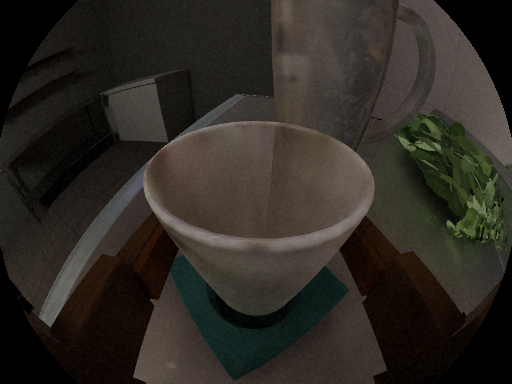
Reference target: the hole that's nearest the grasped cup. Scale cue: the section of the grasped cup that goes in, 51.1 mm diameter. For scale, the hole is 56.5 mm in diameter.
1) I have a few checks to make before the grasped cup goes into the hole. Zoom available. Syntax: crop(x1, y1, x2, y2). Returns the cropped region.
crop(130, 114, 400, 384)
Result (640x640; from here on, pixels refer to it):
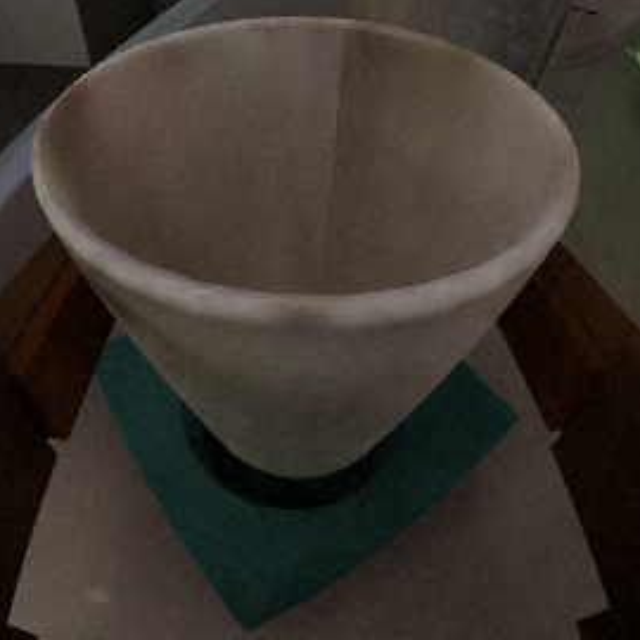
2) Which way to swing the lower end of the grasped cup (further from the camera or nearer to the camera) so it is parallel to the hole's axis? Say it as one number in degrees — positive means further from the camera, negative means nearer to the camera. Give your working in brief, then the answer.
Lower end at [299, 391]
50 mm back along its center line: [303, 248]
If it were straight, that would be at [304, 277]
The difference has a component of 30.3 px further from the camera
At about 5.62 px/mm, that's 30.3 / 5.62 = 5.4 mm
Its upper end leans asin(5.4 / 50) = 6° that way, so its lower end points nearer to the camera
=> 6
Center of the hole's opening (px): [292, 398]
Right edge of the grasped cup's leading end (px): [390, 390]
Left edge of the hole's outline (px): [180, 390]
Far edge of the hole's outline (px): [295, 302]
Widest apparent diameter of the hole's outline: 226 px
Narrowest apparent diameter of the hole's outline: 206 px
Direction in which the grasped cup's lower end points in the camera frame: [-0.01, 0.79, 0.61]
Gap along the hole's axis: 4.7 mm
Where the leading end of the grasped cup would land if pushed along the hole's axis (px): [298, 397]
